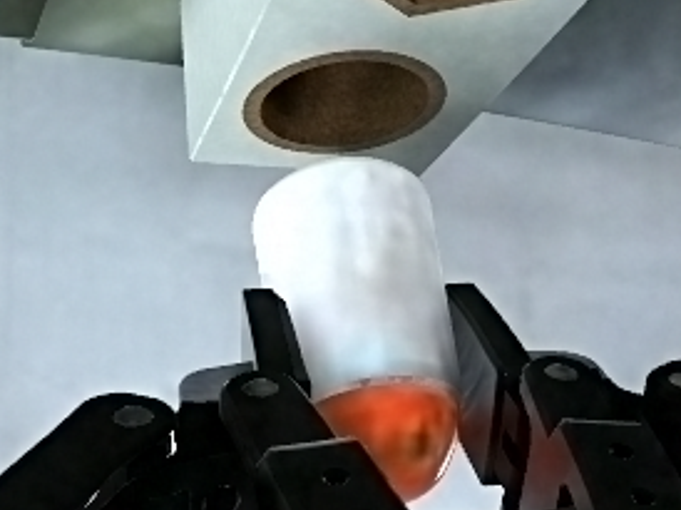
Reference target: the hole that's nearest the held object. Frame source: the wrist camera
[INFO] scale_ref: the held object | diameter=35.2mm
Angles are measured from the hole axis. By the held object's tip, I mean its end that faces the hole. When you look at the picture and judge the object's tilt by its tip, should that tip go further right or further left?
The tip should go further right.
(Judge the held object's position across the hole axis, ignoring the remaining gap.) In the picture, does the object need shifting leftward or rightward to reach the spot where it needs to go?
It needs shifting rightward.
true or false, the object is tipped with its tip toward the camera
false
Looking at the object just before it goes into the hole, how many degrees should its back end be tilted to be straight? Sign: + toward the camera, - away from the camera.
-15°
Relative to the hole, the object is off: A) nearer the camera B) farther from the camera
A
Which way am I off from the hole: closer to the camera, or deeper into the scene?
Closer to the camera.
